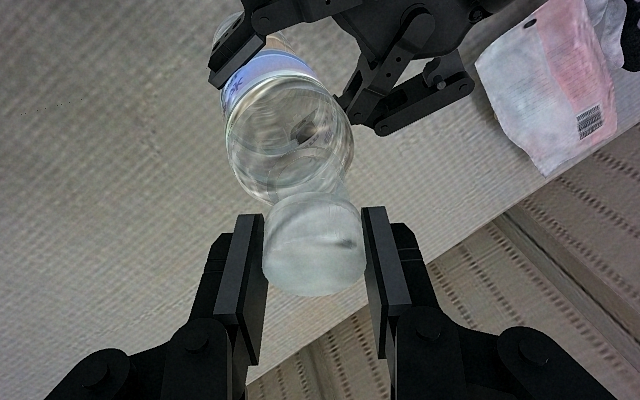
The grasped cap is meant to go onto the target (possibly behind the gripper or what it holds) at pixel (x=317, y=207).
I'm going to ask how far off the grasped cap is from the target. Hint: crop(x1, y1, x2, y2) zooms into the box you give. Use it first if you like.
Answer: crop(200, 130, 370, 300)
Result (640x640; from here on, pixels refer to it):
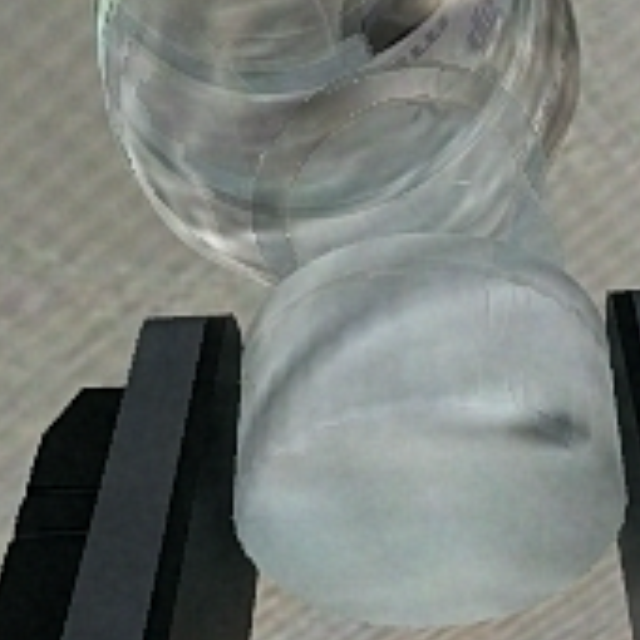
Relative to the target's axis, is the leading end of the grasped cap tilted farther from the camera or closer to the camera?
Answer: Closer
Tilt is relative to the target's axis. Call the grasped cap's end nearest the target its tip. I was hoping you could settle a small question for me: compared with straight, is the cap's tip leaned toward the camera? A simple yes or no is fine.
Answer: Yes
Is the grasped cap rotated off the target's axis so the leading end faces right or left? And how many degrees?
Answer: 14.3 degrees right
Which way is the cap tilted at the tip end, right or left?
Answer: Right
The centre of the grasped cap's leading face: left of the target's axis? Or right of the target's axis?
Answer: Left
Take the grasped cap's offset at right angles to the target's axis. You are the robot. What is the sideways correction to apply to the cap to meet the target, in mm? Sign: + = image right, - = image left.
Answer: +4 mm
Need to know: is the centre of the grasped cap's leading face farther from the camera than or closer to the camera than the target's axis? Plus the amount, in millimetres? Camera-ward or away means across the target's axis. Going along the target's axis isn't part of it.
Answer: 8 mm closer
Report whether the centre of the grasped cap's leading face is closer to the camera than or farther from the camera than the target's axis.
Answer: Closer
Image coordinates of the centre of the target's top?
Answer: (441, 290)
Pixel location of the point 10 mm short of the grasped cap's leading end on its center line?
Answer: (431, 462)
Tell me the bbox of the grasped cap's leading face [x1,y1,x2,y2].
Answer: [244, 232, 608, 473]
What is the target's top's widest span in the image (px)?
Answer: 261
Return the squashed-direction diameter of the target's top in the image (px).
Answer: 199
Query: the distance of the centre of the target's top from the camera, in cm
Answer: 13.6 cm
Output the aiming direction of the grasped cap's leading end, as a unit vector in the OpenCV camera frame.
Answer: [-0.05, -0.72, 0.70]
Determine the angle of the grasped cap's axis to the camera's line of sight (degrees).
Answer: 49.8
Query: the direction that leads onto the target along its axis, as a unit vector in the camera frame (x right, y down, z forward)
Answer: [-0.26, -0.58, 0.78]
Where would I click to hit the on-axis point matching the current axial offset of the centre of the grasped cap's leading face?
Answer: (491, 408)
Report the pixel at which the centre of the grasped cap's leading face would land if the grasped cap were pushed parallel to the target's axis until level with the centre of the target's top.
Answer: (381, 247)
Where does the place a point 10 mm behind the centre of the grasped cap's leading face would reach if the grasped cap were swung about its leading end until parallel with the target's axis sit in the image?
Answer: (458, 445)
